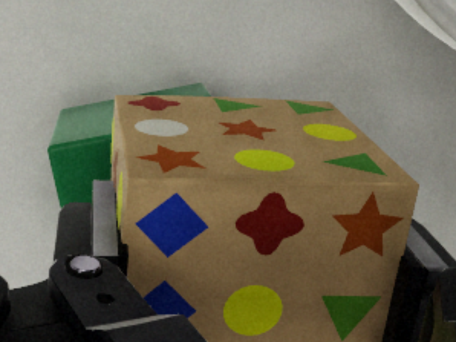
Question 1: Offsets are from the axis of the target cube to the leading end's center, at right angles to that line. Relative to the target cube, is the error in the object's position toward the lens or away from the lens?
Toward the lens

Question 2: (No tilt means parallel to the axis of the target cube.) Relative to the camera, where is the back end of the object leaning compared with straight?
Away from the camera

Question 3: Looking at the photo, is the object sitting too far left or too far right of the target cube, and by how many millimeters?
Too far right, 17.4 mm

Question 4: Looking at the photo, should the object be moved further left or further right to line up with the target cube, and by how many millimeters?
Further left, 17.4 mm

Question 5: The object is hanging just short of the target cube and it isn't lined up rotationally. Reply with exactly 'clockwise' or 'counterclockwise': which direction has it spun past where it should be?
clockwise

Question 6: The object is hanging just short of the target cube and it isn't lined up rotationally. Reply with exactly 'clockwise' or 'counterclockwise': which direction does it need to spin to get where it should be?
counterclockwise
